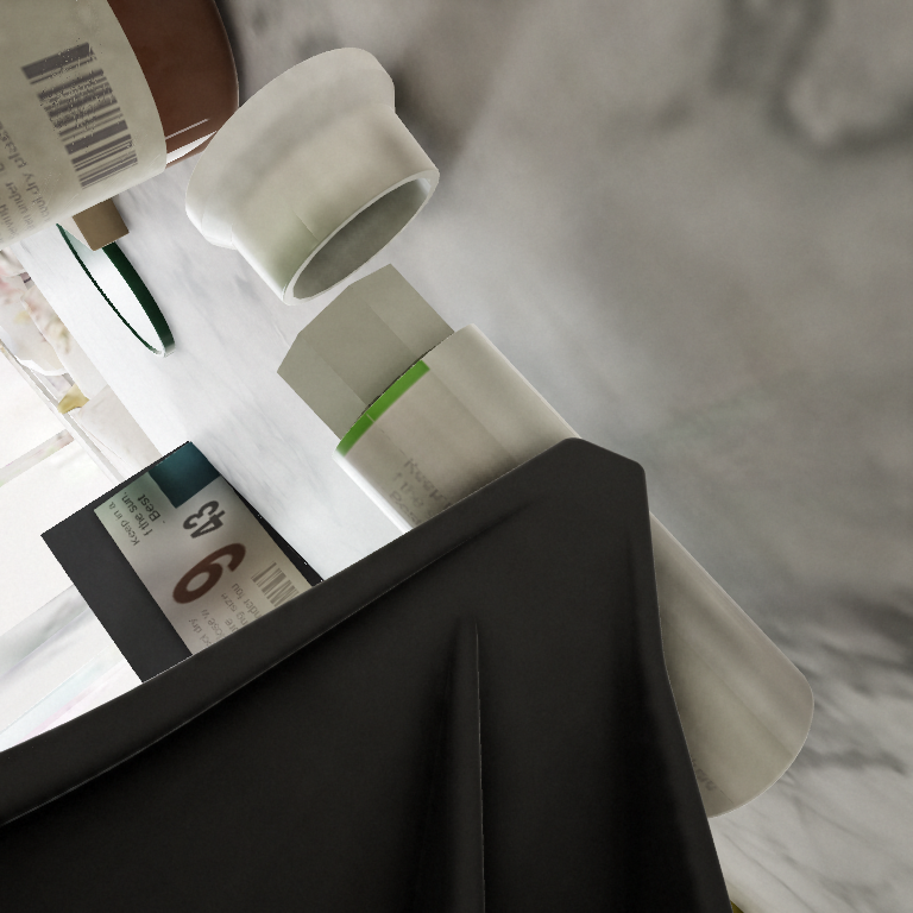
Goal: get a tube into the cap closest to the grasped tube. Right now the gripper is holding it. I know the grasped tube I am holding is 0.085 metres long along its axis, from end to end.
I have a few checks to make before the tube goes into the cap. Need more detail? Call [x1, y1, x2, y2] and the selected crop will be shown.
[100, 110, 540, 550]
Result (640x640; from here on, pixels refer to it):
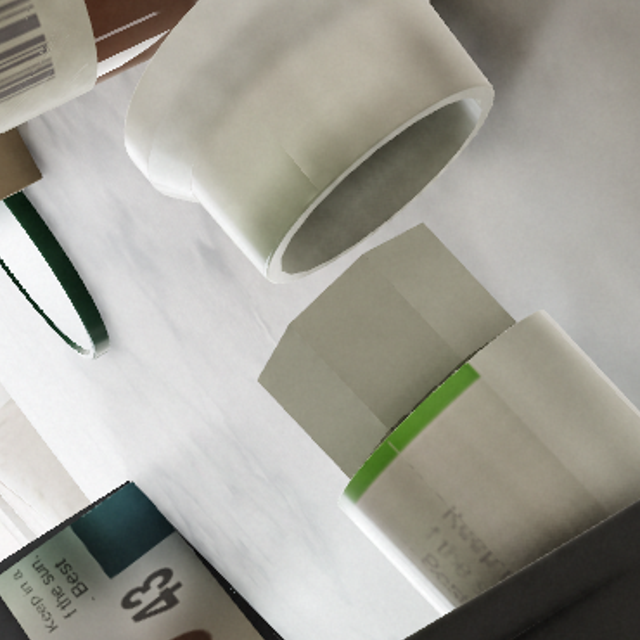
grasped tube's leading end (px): (347, 309)
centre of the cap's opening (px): (382, 189)
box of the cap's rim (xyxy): [280, 98, 481, 272]
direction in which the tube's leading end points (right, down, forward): [-0.68, -0.73, -0.01]
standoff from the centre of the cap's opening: 6 mm
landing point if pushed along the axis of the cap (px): (306, 259)
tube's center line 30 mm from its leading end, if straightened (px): (534, 535)
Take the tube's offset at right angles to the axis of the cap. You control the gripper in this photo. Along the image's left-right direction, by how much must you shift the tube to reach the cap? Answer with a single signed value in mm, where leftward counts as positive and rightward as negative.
-10 mm
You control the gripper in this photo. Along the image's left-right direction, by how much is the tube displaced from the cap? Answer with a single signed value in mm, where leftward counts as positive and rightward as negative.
+10 mm
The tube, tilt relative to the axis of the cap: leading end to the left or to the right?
left
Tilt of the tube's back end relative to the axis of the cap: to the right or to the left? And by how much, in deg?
right, 4°
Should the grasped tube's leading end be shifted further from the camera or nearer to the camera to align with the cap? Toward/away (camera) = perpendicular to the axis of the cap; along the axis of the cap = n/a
nearer
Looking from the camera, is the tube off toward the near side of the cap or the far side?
Far side
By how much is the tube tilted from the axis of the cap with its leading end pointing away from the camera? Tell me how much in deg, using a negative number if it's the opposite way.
5
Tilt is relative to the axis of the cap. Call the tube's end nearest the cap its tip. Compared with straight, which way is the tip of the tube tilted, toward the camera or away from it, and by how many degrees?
Away from the camera, 5°
